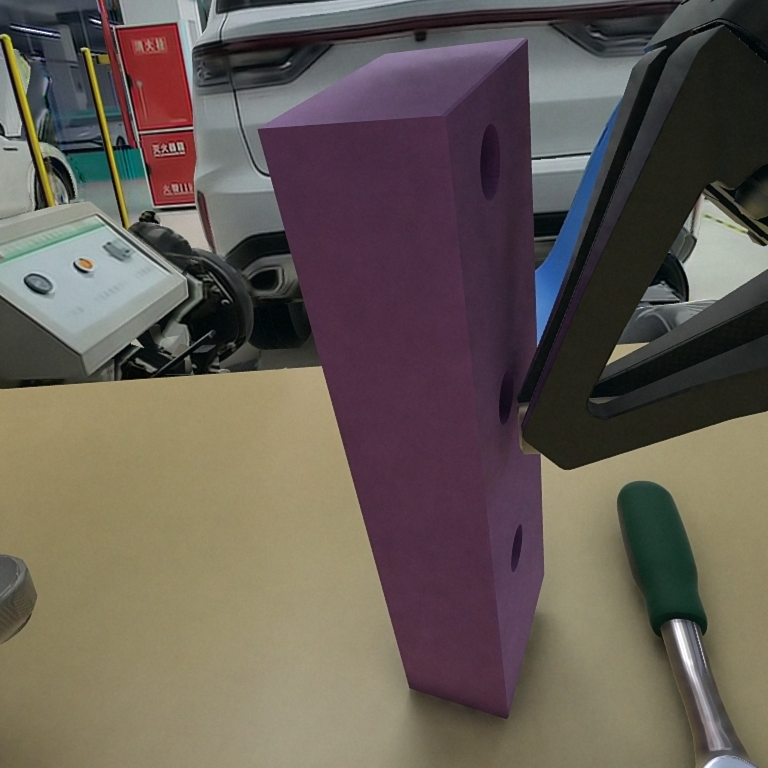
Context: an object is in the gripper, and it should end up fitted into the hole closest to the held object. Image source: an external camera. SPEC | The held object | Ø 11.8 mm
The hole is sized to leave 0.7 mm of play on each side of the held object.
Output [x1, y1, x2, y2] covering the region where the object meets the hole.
[400, 340, 600, 540]
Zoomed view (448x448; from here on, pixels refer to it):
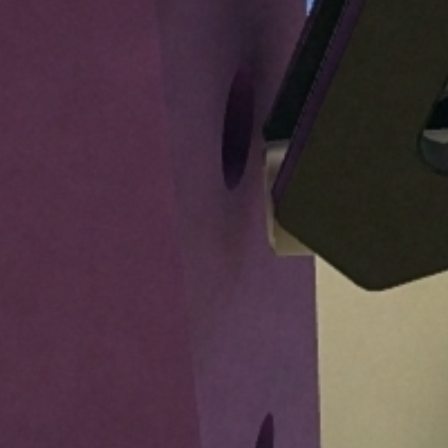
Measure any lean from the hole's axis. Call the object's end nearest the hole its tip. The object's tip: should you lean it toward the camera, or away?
away
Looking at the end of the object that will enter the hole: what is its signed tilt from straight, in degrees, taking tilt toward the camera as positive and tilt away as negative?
9°
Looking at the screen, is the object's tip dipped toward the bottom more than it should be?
Yes
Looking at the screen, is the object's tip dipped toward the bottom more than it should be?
Yes
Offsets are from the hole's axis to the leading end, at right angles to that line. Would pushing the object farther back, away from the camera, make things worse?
Yes
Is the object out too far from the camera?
Yes
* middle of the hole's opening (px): (238, 126)
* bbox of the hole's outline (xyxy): [221, 62, 254, 191]
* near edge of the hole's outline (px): (223, 123)
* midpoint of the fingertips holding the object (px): (311, 206)
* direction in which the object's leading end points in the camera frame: [-0.97, 0.08, 0.24]
